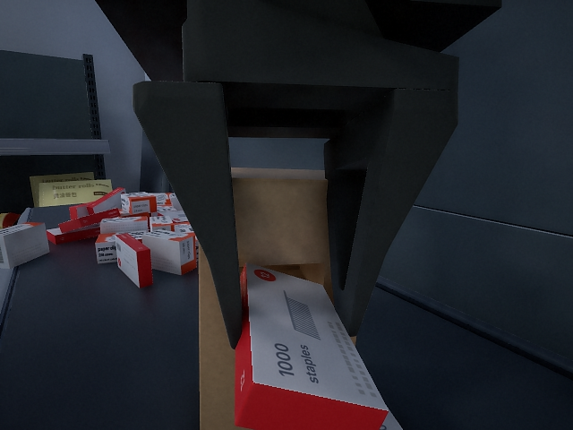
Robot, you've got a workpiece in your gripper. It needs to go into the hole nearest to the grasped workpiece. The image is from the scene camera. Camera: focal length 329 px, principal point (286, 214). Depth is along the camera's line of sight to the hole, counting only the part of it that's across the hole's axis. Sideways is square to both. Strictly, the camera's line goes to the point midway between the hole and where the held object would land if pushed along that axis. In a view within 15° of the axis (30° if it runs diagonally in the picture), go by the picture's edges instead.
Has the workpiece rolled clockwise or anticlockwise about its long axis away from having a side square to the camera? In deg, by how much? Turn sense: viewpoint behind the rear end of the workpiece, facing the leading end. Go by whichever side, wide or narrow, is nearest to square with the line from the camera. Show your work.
Across its leading end, its midline runs from (240, 275) to (317, 297)
Square to the camera, that would run from (239, 297) to (319, 275)
So it's rolled about 34° clockwise
Final answer: Clockwise, 34°
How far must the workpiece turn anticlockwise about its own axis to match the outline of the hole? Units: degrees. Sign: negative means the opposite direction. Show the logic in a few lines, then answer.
Across its leading end, its midline runs from (240, 275) to (317, 297)
Matched to the hole, that would run from (238, 287) to (320, 285)
So it's rolled about 18° clockwise
Final answer: 18
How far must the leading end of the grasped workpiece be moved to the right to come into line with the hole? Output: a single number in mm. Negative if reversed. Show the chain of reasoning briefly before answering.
Leading end at (280, 286), hole at (279, 284)
Gap along the axis ≈ 2.1 mm
Pushed straight in, it lands at (278, 284)
Its miss has a component of 0.1 px to the left
Scale that way ≈ 2.28 px/mm
Offset = 0.1 / 2.28 = 0.0 mm
Final answer: 0.0
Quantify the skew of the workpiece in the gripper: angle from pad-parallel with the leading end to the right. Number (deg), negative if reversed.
1
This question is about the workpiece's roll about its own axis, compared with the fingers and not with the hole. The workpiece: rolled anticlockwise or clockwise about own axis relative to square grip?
Clockwise
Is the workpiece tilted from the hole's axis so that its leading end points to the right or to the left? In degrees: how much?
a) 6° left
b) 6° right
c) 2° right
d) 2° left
b
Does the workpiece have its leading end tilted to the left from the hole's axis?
No
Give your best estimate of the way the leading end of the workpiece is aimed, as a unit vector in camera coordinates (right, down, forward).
[-0.14, -0.26, 0.95]
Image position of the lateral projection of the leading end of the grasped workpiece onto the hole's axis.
(280, 286)
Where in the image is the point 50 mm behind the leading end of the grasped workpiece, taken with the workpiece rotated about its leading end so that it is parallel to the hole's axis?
(319, 361)
